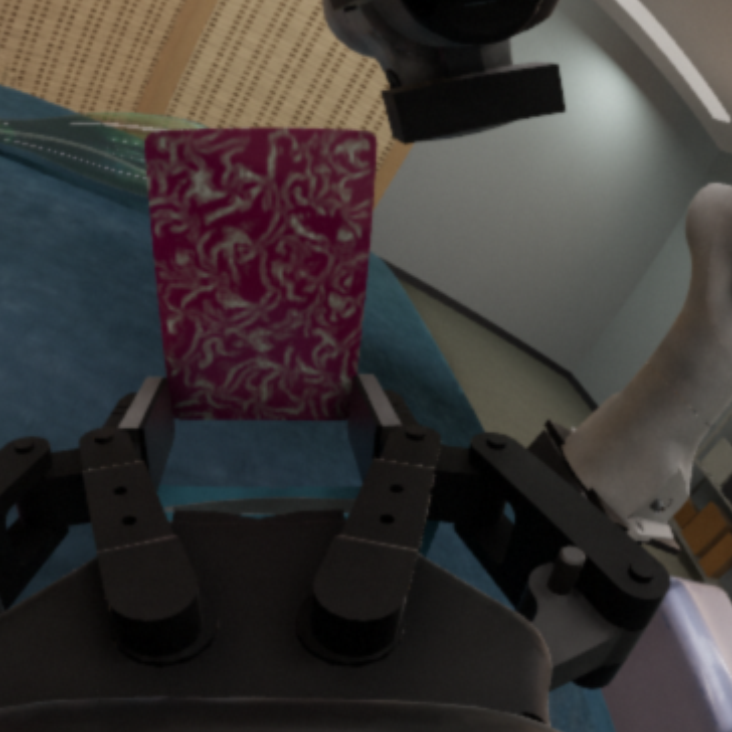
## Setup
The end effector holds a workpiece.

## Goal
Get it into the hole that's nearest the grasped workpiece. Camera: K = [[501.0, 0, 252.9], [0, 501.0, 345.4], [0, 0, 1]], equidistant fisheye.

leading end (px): (261, 420)
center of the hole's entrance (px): (284, 505)
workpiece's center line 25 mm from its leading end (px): (261, 352)
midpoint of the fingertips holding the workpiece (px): (260, 408)
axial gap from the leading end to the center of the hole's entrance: 6 mm
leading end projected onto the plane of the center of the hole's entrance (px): (261, 435)
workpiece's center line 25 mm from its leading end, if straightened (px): (261, 352)
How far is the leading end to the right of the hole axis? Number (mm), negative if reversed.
-7
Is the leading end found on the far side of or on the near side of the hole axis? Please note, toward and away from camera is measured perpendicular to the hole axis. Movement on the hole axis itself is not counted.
far side
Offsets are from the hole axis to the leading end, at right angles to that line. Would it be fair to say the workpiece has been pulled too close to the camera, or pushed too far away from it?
pushed
